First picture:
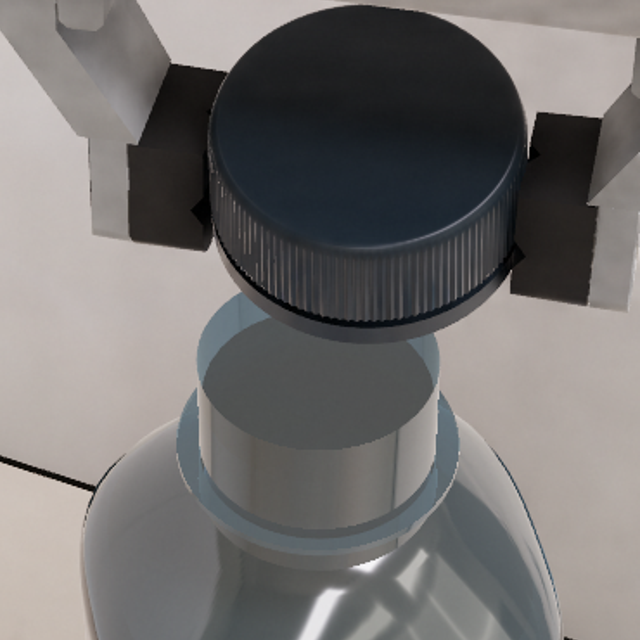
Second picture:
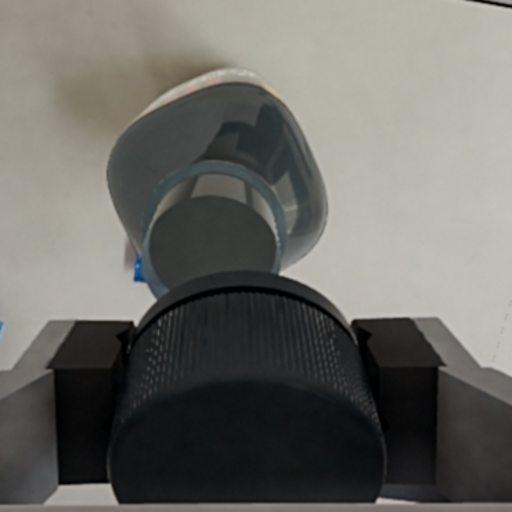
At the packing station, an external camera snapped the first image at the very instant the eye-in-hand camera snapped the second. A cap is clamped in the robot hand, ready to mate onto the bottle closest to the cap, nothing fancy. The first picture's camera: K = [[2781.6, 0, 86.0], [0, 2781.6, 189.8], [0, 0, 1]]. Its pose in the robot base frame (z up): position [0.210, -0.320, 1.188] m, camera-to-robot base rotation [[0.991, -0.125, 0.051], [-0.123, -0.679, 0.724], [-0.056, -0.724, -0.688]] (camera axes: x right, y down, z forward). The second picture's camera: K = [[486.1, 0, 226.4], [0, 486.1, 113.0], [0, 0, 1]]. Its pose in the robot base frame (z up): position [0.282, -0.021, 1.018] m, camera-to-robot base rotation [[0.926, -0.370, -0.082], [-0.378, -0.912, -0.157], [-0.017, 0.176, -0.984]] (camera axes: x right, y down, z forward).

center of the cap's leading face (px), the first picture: (368, 212)
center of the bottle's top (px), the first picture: (317, 358)
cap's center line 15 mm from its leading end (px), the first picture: (367, 140)
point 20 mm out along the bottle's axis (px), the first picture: (318, 252)
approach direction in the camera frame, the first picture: [0.06, 0.72, 0.69]
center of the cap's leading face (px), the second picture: (242, 364)
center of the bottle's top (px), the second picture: (211, 262)
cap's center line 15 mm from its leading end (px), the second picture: (245, 452)
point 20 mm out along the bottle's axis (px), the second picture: (206, 311)
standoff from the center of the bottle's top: 31.1 mm
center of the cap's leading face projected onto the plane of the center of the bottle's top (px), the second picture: (240, 273)
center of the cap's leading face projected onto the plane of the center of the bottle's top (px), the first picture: (364, 380)
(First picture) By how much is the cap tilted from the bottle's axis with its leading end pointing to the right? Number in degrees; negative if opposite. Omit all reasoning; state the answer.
1
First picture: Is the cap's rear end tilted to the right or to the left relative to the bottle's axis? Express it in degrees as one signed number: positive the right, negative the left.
-1
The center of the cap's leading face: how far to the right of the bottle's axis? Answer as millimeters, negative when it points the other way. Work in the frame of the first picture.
6.3
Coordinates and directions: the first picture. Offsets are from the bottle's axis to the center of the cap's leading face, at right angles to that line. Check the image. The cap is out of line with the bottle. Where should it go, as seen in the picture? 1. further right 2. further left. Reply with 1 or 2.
2
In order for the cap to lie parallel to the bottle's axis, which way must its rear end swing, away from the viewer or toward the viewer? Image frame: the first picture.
away
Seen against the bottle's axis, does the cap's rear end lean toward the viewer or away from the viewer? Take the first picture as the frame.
toward
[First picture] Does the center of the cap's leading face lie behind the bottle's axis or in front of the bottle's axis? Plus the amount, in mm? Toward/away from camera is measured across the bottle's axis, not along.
in front, 4.0 mm
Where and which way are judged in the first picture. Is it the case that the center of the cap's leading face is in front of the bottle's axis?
yes
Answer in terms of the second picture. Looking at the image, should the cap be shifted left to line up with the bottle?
Yes
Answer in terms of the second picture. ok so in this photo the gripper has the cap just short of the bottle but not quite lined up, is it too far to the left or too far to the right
too far to the right
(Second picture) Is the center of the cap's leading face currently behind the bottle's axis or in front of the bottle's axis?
behind
